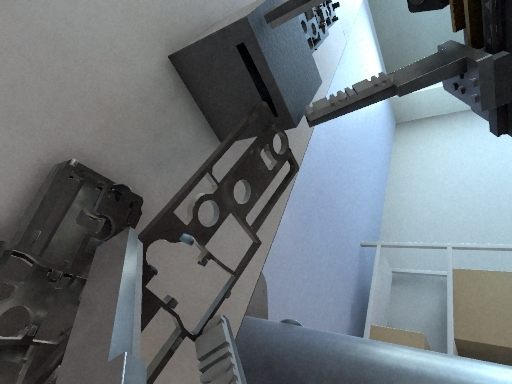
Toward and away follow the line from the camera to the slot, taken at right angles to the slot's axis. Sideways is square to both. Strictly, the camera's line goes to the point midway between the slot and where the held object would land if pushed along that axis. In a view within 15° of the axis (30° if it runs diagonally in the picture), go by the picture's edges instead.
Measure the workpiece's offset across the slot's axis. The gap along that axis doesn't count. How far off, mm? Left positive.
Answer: -23 mm

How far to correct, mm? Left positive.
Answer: 23 mm

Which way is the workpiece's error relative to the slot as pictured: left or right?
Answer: Right

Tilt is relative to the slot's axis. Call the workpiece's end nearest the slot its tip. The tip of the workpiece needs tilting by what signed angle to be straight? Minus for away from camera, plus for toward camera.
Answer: -11°

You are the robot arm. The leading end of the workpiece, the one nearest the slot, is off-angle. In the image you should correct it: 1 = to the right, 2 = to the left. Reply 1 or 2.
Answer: 2

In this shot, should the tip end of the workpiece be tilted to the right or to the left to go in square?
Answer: It should be tilted to the left.

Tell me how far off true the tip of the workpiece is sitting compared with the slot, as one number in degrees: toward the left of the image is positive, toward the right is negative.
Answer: -4°
